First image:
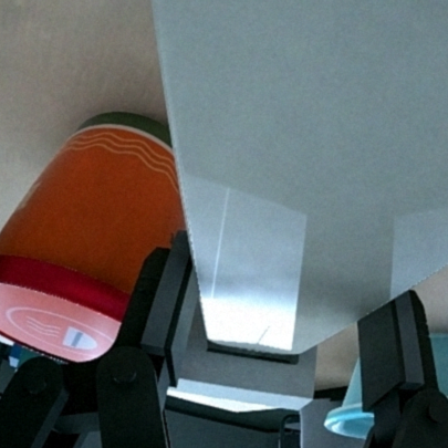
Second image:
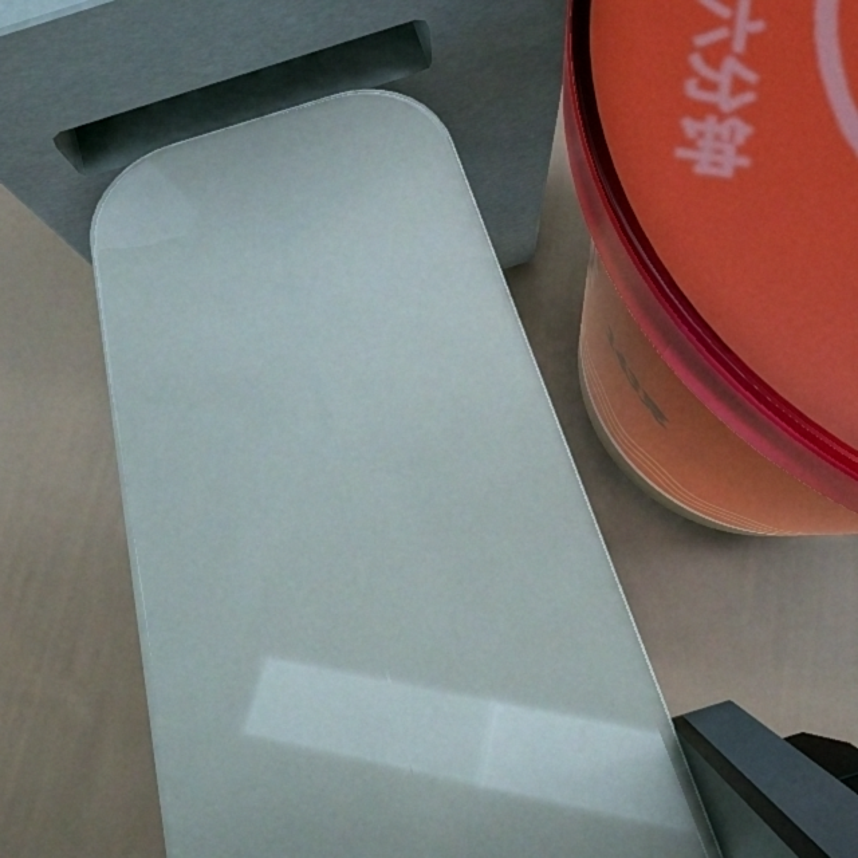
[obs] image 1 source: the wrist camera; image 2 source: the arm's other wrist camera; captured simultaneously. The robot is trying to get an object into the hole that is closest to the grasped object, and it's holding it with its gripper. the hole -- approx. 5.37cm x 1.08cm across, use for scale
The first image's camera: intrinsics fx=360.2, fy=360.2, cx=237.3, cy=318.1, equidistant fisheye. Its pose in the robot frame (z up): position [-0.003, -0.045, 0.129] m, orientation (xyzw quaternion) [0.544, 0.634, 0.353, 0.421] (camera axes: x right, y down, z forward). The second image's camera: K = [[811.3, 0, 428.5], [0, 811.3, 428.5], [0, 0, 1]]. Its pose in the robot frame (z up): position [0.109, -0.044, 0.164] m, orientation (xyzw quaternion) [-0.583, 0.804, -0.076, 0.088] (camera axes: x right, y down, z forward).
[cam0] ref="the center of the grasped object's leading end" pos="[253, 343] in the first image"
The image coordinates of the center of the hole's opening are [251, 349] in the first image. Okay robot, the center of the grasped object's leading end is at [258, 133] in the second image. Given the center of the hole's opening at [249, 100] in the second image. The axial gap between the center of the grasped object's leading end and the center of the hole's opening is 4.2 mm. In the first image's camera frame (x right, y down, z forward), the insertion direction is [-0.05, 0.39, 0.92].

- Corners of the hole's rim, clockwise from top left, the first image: [205, 332], [299, 347], [298, 365], [202, 350]
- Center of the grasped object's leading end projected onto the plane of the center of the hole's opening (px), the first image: [252, 346]
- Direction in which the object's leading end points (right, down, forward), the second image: [-0.27, -0.88, 0.40]
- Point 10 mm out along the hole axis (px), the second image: [267, 160]
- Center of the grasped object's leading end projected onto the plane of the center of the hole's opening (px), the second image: [250, 108]
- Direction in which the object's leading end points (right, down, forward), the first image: [-0.05, 0.22, 0.97]

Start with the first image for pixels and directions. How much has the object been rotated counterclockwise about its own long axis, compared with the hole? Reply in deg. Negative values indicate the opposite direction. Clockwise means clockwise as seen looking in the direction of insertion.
1

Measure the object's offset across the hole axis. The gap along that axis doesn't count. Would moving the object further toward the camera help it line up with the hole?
Yes

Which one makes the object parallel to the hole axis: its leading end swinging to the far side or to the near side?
Near side

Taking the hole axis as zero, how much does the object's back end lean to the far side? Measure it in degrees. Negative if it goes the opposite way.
-10
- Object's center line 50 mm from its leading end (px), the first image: [264, 325]
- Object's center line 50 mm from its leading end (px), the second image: [335, 445]
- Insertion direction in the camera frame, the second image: [-0.30, -0.92, 0.23]
